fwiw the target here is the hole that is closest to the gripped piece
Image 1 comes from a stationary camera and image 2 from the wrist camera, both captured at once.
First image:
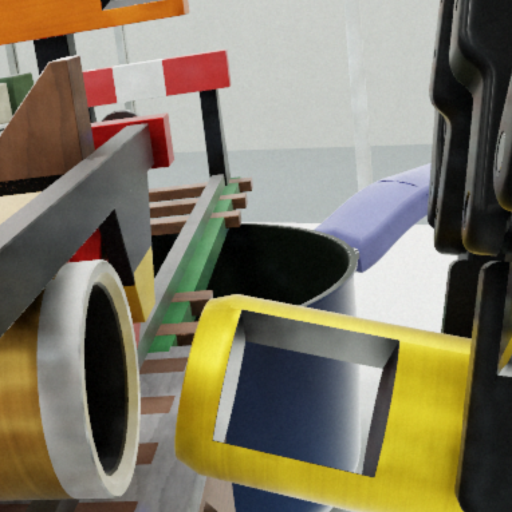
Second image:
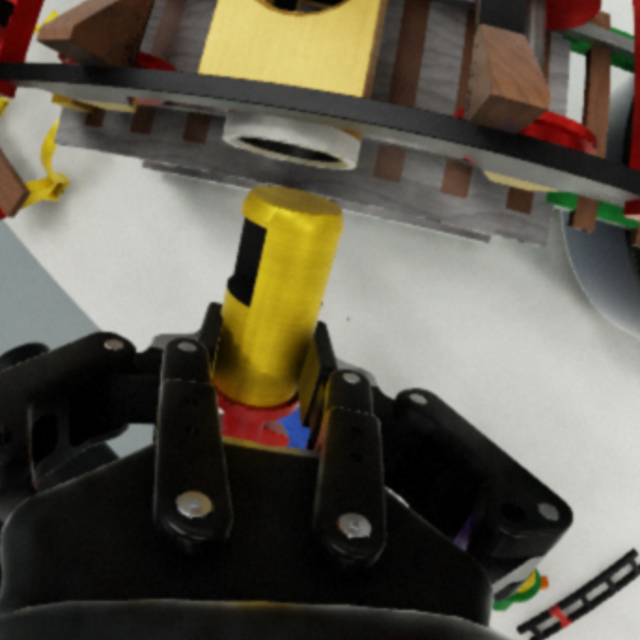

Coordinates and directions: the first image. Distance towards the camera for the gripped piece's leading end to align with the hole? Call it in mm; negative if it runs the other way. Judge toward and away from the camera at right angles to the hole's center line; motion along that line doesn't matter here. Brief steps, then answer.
The first image: leading end at (193, 378), hole at (111, 376)
The second image: leading end at (297, 199), hole at (288, 152)
Let g be the gap along the axis, d the offset away from the first image's camera, and s the offset downward in the first image
s ≈ 1.1 mm
In the first image it looks 14.3 mm out along the axis: 0.97 g + 0.24 d = 14.3
In the second image it looks 5.6 mm across the axis (right is positive): 0.99 d - 0.17 s = 5.6
Solving: g = 13.3 mm, d = 5.8 mm
Answer: 5.8

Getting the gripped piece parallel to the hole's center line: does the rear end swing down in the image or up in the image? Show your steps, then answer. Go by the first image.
Leading end at (193, 378)
30 mm back along its center line: (369, 416)
If it were straight, that would be at (372, 370)
The difference has a component of 45.7 px down in the image
At about 6.01 px/mm, that's 45.7 / 6.01 = 7.6 mm
Its rear end leans asin(7.6 / 30) = 15° that way, so its leading end points up in the image
Answer: up

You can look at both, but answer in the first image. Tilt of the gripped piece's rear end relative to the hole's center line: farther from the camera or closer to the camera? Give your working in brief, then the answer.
If it were straight, the gripped piece would be seen about 81° from end-on
It's seen about 84° from end-on
Its rear end leans 84 - 81 = 3° farther from the camera, so its leading end points closer to the camera
Answer: farther
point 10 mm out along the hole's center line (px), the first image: (168, 373)
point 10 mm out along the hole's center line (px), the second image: (281, 184)
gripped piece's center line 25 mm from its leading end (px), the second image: (279, 273)
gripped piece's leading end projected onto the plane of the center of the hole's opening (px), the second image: (306, 156)
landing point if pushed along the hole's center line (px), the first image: (119, 381)

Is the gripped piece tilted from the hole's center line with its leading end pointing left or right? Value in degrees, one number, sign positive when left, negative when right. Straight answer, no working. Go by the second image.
-1

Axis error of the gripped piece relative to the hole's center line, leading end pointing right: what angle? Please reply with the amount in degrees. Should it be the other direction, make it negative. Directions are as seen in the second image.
1
